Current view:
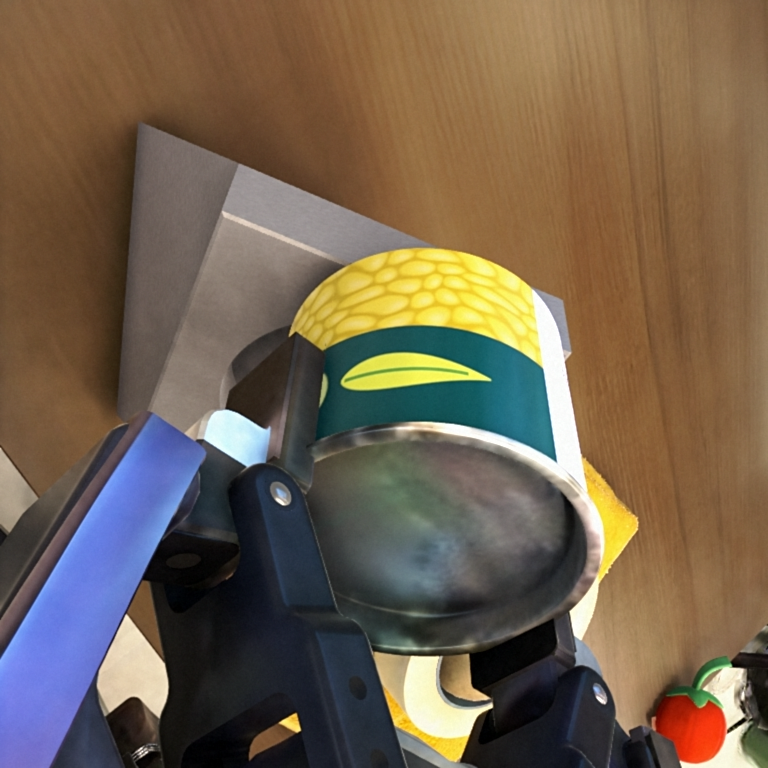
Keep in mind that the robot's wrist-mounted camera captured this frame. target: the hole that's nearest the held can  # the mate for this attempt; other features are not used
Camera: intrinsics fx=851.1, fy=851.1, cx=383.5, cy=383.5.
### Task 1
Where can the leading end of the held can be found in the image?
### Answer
(423, 363)
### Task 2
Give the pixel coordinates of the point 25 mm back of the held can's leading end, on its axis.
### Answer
(421, 439)
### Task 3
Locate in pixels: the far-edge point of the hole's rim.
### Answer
(334, 491)
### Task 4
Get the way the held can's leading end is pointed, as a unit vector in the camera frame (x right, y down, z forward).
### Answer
[0.05, -0.66, 0.75]
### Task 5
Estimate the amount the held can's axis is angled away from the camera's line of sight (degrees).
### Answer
39.6
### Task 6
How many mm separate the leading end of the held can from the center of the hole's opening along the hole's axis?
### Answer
13 mm
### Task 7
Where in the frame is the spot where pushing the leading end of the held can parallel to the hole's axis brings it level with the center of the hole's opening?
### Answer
(424, 328)
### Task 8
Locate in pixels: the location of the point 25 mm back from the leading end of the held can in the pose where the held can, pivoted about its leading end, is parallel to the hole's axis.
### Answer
(420, 441)
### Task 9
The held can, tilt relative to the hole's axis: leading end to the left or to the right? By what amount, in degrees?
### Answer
0.3° left
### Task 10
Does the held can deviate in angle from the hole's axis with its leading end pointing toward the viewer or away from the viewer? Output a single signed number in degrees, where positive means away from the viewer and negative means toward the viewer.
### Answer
+1.3
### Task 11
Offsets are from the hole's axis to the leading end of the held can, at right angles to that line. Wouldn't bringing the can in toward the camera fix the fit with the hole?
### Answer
No
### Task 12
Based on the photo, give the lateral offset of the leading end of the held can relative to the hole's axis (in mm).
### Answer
38
